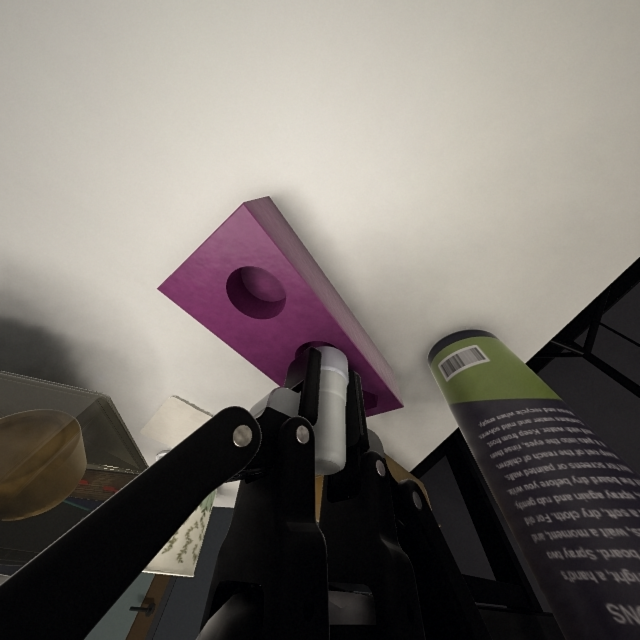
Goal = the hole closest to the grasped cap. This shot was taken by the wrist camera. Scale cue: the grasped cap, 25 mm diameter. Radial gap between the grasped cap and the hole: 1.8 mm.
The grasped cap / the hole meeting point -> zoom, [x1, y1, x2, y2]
[230, 280, 440, 490]
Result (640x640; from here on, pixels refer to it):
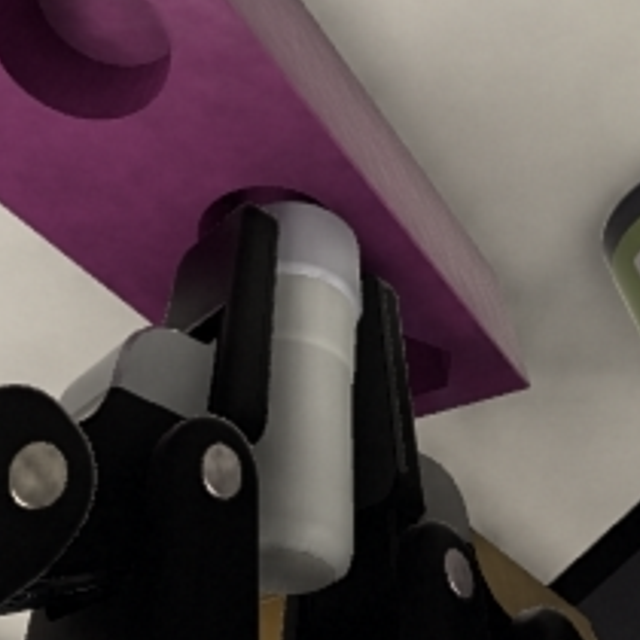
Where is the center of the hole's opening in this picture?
(269,240)
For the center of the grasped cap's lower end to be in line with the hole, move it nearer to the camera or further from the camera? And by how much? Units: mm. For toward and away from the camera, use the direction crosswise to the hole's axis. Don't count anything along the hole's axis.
1.2 mm further
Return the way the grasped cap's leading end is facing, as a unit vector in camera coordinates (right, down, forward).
[0.07, -0.60, 0.80]
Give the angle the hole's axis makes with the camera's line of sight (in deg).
47
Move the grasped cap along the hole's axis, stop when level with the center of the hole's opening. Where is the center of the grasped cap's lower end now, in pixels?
(292,237)
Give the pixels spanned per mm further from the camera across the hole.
3.5
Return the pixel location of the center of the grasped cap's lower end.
(291,247)
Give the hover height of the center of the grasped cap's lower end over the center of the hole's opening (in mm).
2.5
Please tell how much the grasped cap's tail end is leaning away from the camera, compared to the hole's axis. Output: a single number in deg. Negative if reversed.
1
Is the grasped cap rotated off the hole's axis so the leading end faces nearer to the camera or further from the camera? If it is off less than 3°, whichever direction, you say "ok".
ok
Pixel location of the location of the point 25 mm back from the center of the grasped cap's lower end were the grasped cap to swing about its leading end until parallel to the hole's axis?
(285,368)
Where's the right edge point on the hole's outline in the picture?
(342,245)
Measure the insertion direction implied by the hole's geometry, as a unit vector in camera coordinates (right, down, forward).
[0.06, -0.59, 0.81]
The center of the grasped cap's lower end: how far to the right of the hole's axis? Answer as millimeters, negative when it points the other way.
4.4
